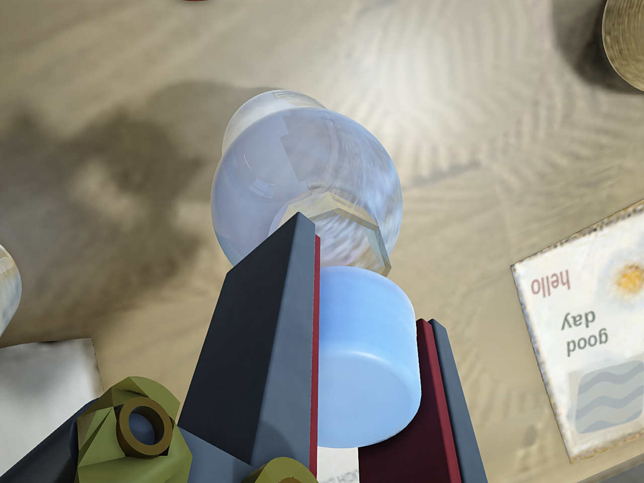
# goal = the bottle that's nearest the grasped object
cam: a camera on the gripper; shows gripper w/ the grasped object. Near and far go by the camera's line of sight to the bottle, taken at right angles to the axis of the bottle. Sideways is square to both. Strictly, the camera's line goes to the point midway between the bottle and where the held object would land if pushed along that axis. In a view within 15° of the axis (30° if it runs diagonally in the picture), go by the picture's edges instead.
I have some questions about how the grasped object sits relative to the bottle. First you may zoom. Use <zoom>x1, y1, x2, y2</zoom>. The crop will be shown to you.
<zoom>220, 193, 510, 483</zoom>
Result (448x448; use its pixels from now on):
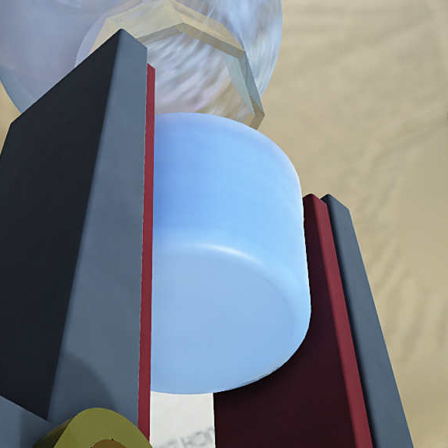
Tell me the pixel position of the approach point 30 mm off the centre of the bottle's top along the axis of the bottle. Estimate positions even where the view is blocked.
(211, 191)
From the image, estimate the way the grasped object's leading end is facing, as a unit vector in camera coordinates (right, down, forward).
[0.04, -0.62, 0.78]
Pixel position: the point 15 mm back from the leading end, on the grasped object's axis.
(183, 279)
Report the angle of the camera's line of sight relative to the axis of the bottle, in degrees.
20
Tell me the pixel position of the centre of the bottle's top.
(175, 111)
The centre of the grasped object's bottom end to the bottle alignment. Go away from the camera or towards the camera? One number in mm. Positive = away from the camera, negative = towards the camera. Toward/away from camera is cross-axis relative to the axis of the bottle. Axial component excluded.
-9
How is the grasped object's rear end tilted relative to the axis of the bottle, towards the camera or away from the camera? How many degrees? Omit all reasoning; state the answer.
18° away
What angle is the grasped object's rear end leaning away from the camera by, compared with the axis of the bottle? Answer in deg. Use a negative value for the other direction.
+18
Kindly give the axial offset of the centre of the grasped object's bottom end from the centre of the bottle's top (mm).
9
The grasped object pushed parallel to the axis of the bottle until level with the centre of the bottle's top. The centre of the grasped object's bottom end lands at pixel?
(176, 170)
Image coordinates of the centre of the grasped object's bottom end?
(185, 194)
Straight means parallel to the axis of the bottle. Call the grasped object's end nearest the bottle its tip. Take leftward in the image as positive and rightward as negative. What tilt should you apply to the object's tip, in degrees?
16°
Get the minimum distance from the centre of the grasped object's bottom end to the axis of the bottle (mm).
9
